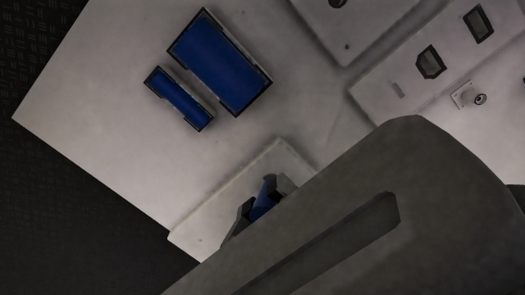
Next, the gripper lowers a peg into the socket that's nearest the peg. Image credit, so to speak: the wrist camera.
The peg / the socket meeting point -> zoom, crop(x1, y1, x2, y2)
crop(220, 140, 330, 250)
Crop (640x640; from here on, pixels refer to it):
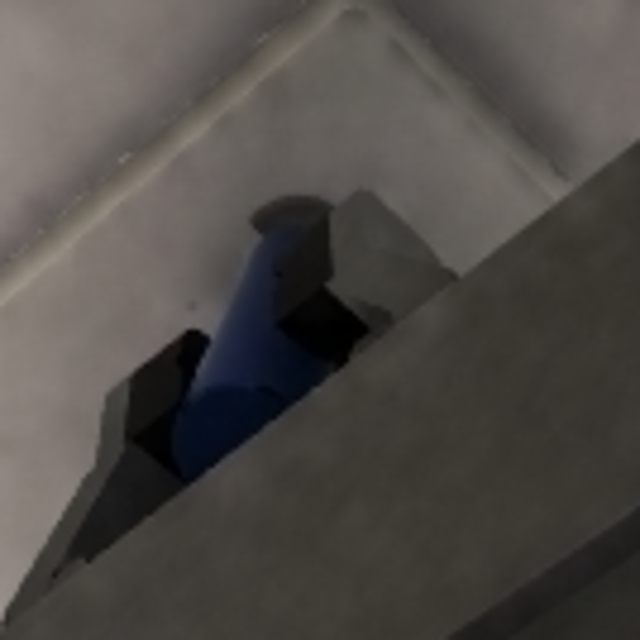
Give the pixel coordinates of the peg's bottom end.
(301, 277)
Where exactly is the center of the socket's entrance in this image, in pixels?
(298, 245)
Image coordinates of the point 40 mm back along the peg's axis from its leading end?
(255, 411)
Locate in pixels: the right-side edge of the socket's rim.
(355, 242)
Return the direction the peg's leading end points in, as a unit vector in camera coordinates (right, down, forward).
[0.17, -0.23, 0.96]
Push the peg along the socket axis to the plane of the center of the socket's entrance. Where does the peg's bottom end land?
(299, 234)
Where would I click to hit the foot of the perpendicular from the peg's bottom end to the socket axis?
(300, 288)
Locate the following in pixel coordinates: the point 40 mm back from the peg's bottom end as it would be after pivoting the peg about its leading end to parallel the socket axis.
(311, 465)
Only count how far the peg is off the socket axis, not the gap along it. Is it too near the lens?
Yes
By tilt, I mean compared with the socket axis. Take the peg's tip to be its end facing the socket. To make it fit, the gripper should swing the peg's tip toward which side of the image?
Left
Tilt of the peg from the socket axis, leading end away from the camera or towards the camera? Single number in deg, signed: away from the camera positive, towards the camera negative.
10
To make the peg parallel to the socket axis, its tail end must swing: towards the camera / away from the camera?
away
